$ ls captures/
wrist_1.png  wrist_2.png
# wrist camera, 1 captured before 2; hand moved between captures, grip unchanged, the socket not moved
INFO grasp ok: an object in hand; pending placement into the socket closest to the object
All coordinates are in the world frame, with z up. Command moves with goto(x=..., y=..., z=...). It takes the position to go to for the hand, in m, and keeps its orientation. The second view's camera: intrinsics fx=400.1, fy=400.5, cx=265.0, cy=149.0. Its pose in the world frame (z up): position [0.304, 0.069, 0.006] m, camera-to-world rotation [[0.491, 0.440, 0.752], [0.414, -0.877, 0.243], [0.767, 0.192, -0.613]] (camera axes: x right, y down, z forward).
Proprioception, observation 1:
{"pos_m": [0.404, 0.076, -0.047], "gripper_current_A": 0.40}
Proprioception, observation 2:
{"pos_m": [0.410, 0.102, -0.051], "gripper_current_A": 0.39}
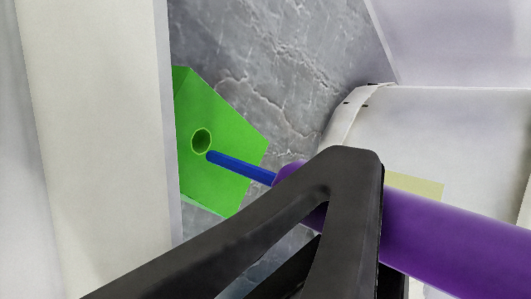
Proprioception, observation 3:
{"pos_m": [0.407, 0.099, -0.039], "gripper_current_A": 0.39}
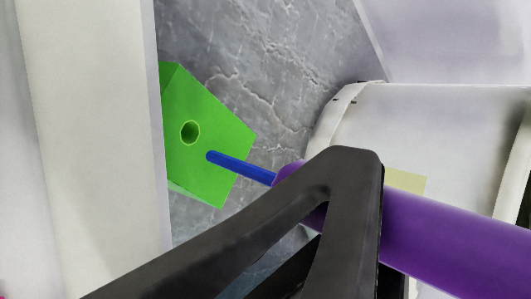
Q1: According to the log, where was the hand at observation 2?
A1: [0.410, 0.102, -0.051]
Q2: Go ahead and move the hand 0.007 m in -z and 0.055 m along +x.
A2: goto(x=0.462, y=0.099, z=-0.046)
